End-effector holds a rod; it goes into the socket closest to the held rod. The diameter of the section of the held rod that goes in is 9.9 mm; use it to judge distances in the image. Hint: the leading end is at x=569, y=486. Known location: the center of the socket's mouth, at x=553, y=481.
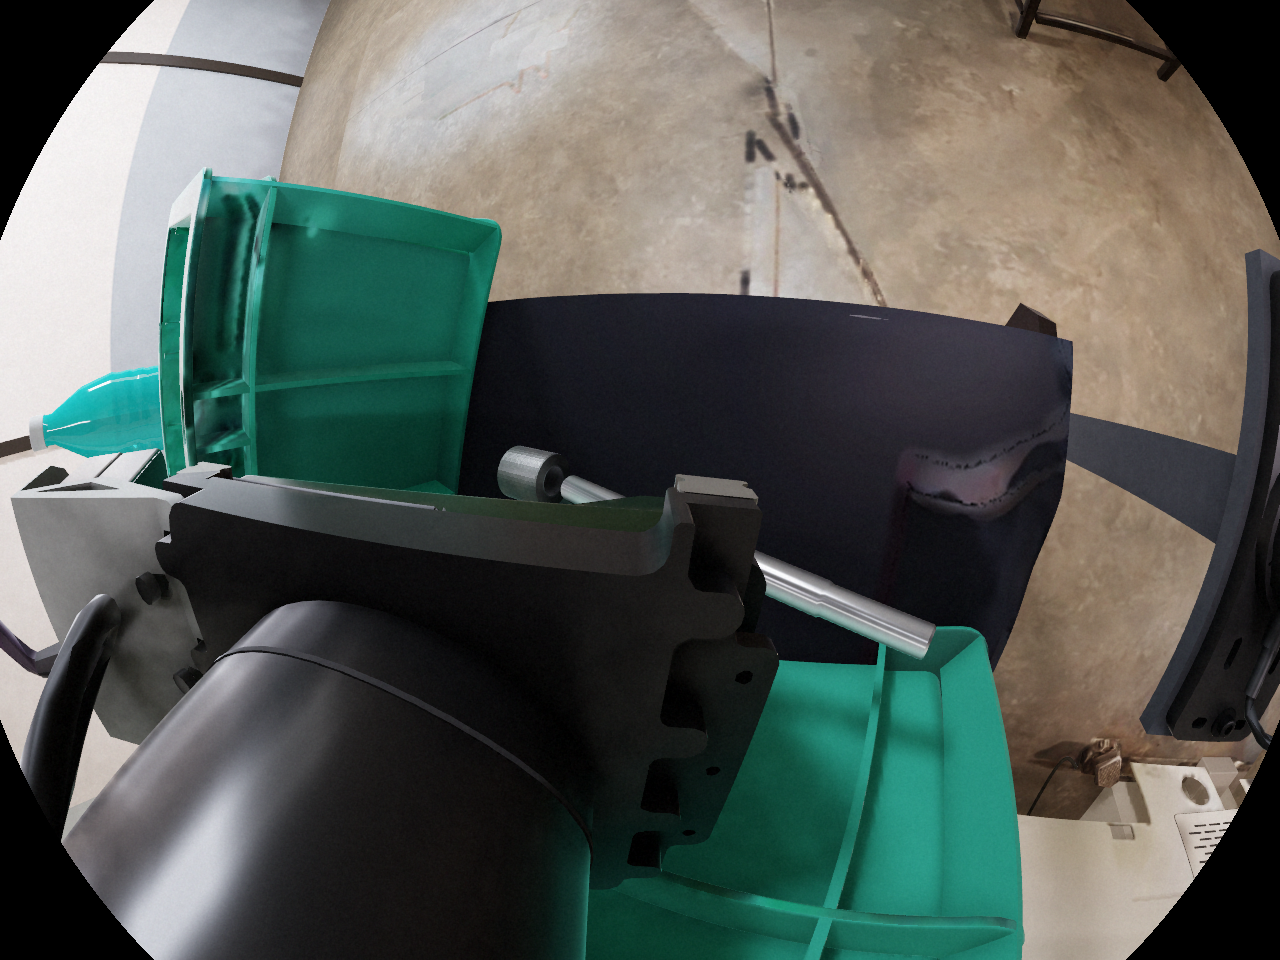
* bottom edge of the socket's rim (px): x=550, y=495
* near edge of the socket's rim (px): x=544, y=478
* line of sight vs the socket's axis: 53°
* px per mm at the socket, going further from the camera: 1.5
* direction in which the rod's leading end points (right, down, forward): [-0.72, -0.27, 0.63]

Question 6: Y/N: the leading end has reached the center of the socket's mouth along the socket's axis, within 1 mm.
no
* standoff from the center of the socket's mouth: 6.8 mm
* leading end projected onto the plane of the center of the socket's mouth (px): x=555, y=483

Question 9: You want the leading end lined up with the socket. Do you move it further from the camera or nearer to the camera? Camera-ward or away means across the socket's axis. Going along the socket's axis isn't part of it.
nearer

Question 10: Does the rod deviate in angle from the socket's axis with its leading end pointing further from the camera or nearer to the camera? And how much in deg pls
further, 12°

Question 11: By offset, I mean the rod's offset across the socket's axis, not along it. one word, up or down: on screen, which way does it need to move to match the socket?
up

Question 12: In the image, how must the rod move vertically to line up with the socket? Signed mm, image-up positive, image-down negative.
+0.7 mm
